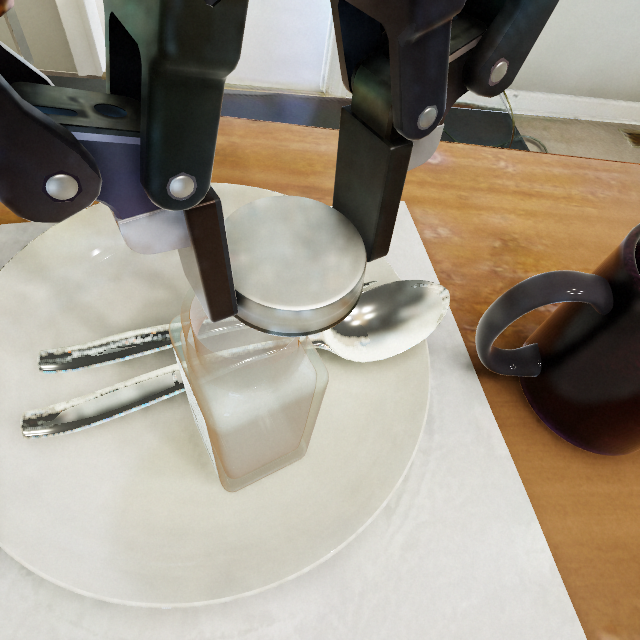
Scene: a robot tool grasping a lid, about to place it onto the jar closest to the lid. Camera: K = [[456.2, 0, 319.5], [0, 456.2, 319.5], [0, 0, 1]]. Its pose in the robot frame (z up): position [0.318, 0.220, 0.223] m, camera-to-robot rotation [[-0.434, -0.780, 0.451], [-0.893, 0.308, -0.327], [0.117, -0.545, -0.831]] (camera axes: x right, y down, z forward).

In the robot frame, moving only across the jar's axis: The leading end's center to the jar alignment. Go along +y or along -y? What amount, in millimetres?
14.5 mm +y

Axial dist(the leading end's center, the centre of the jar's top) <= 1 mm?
No
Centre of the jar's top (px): (247, 310)
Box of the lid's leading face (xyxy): [212, 219, 363, 338]

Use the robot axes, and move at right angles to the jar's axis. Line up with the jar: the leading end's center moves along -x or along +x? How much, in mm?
3.8 mm -x
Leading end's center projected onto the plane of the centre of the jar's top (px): (287, 286)

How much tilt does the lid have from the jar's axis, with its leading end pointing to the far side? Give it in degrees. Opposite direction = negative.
0

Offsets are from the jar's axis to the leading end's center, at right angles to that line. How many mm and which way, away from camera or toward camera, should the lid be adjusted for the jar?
9.4 mm toward the camera.

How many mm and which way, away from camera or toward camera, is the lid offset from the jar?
9.4 mm away from the camera.

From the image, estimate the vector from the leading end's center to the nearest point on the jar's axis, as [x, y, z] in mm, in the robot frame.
[-3.8, 14.5, 0.0]
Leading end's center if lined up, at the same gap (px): (246, 298)

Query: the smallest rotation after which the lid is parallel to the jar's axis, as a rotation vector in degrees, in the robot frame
[0, 0, 0]
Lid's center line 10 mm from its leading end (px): (291, 250)
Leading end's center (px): (289, 273)
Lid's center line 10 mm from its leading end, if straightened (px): (291, 250)
